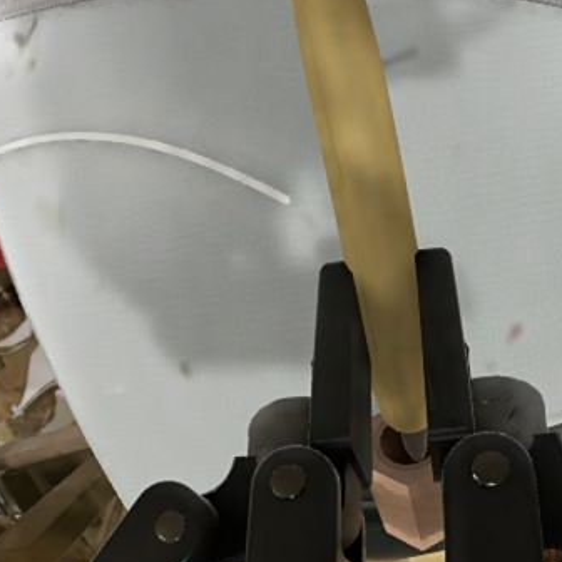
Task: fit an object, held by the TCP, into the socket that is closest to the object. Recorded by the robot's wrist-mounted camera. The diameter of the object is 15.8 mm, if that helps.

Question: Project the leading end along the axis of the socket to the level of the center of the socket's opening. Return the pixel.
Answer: (419, 462)

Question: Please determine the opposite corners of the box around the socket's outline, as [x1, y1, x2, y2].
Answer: [379, 415, 437, 465]

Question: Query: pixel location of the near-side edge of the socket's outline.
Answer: (413, 464)

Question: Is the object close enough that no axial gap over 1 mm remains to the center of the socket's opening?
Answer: no

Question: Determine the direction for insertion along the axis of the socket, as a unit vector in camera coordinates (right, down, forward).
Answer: [0.20, 0.68, 0.71]

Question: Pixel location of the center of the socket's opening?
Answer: (408, 439)

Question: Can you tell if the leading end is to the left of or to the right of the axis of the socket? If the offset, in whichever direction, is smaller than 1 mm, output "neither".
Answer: right

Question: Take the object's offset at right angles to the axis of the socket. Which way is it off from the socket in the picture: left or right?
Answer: Right

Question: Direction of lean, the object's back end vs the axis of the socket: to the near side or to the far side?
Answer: far side

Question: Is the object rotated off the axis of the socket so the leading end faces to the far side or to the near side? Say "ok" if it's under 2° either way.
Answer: near side

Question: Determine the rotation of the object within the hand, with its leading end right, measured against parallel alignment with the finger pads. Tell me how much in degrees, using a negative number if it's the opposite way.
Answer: 1

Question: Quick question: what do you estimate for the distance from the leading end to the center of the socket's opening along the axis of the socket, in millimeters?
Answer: 3.6

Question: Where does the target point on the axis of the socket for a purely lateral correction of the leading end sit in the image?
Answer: (407, 432)

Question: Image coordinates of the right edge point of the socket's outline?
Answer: (437, 433)

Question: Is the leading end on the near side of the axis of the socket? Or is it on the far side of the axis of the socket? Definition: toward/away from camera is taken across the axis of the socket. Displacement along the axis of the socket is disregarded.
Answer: near side

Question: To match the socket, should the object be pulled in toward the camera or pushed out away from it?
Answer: Pushed out

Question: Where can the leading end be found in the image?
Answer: (417, 456)

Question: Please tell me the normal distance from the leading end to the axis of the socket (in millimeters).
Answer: 8.3
